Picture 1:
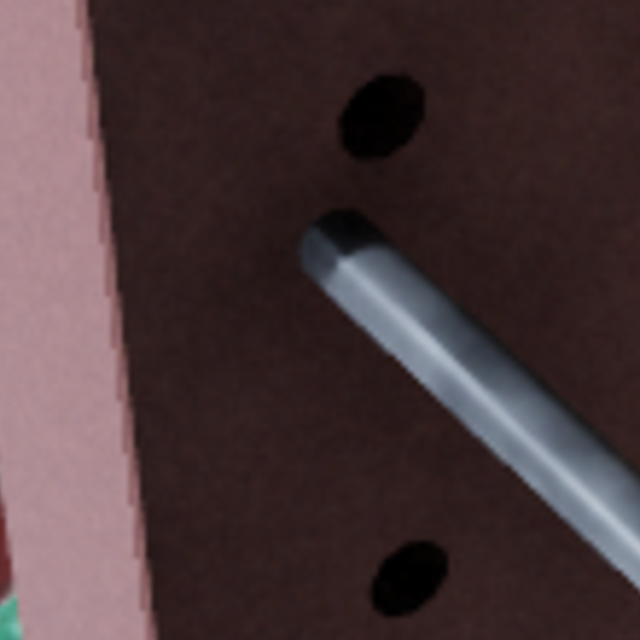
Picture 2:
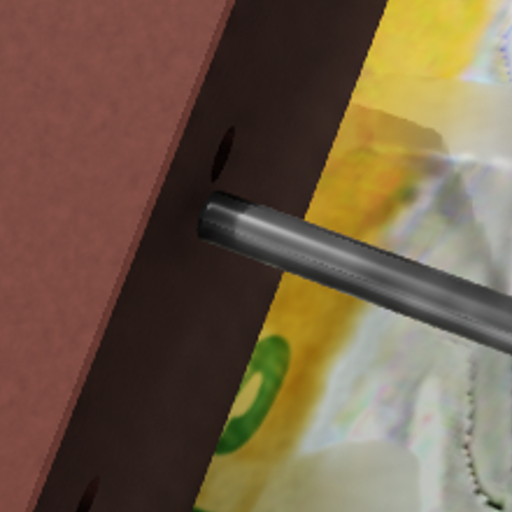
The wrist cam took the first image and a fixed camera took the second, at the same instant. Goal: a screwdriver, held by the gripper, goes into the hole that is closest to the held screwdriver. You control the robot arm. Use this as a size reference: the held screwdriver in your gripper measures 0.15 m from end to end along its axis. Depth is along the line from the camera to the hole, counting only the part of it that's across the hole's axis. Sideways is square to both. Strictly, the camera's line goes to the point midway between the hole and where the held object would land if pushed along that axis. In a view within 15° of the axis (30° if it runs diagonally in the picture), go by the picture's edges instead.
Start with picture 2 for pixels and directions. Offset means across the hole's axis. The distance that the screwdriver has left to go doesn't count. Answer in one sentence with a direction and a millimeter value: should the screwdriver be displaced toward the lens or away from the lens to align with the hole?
It should be displaced 5.3 mm away from the lens.
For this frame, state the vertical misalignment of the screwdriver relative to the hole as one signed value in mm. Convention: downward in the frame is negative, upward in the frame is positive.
-6.1 mm
